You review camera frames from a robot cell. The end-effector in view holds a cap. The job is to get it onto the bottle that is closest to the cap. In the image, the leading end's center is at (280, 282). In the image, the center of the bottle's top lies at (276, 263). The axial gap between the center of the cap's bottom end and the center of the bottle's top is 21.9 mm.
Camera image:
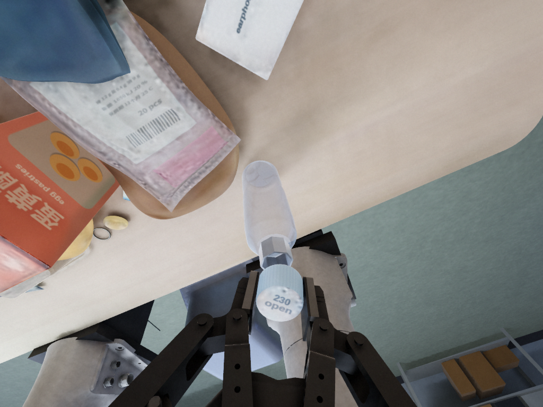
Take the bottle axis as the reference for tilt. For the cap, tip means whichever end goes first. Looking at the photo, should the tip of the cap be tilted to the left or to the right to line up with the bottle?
To the left.

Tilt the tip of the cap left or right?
Left

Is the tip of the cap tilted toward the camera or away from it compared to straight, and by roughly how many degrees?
Away from the camera, 14°

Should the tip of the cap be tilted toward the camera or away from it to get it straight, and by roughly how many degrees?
Toward the camera, 14°
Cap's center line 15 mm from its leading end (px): (279, 296)
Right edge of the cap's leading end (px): (302, 280)
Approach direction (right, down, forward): [-0.13, -0.55, 0.82]
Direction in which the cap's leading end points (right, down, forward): [0.07, -0.36, 0.93]
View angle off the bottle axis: 49°
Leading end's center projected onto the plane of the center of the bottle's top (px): (276, 260)
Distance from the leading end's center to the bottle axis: 3.4 mm
